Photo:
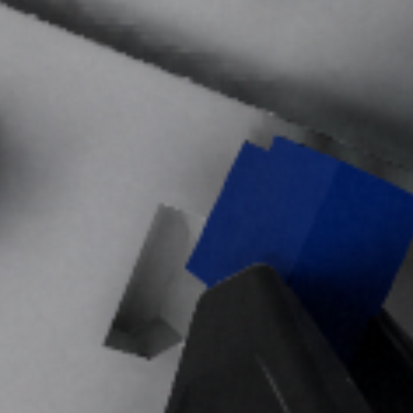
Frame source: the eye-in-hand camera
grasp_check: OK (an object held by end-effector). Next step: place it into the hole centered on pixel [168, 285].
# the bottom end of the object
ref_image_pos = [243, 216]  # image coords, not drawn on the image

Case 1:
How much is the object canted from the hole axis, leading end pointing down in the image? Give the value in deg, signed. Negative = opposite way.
0
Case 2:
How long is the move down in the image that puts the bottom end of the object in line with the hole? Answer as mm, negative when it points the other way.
9.4
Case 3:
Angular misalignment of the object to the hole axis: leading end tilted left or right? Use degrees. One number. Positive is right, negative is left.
0
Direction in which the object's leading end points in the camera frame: [-0.43, -0.11, 0.90]
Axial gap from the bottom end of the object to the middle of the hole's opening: 6.0 mm
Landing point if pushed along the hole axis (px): [225, 206]
